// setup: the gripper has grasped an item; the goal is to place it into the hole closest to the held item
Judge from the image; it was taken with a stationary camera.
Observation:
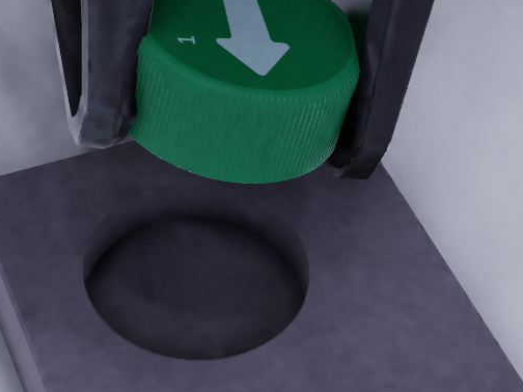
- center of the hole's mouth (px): (195, 267)
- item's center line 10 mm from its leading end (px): (241, 40)
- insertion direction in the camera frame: [0.01, 0.65, 0.76]
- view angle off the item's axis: 54 degrees
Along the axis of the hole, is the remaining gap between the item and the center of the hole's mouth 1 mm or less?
no
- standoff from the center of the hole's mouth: 29.3 mm
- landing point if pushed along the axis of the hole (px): (213, 253)
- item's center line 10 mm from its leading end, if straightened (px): (227, 46)
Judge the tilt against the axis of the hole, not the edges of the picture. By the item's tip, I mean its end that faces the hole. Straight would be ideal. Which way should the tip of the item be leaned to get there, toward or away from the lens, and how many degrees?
Away from the lens, 8°
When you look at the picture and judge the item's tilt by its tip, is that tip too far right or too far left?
The tip is too far left.
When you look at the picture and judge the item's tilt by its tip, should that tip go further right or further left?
The tip should go further right.
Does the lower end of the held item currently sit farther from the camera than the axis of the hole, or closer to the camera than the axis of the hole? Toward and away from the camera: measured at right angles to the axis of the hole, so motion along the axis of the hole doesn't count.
farther
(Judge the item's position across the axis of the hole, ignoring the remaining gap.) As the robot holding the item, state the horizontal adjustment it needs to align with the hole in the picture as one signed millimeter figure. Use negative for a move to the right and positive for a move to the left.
+2.4 mm
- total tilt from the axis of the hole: 13 degrees
